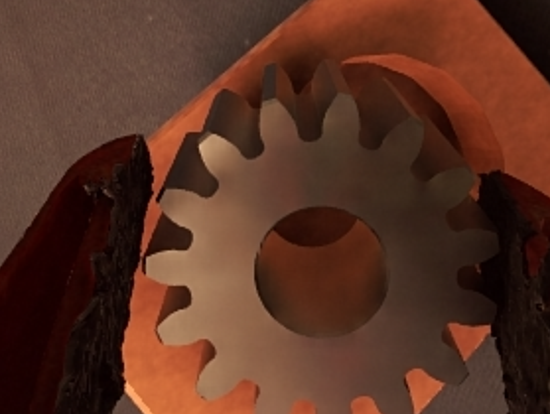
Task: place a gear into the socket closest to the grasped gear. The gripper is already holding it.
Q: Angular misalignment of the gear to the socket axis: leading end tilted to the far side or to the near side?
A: Far side

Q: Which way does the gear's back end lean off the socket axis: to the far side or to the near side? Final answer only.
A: Near side

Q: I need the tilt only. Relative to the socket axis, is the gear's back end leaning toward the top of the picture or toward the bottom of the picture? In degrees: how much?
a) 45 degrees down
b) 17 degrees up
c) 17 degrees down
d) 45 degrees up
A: c

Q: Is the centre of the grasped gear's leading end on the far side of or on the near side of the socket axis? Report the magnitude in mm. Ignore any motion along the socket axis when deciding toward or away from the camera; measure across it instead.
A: 16.5 mm to the near side

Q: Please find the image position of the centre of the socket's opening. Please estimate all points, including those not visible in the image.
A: (390, 179)

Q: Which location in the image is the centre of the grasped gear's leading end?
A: (311, 196)

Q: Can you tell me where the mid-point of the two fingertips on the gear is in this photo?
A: (316, 195)

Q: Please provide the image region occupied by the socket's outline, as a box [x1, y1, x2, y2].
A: [266, 54, 504, 314]

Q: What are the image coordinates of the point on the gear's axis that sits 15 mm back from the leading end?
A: (316, 237)

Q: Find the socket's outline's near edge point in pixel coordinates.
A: (269, 152)

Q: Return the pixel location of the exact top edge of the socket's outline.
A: (410, 56)

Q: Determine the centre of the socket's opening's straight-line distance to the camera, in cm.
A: 13.2 cm

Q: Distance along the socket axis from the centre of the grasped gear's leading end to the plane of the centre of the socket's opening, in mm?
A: 11.4 mm

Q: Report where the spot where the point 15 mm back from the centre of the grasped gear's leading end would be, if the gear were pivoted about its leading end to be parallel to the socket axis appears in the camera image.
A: (341, 206)

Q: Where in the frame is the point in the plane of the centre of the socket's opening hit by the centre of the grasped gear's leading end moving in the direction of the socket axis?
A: (292, 190)
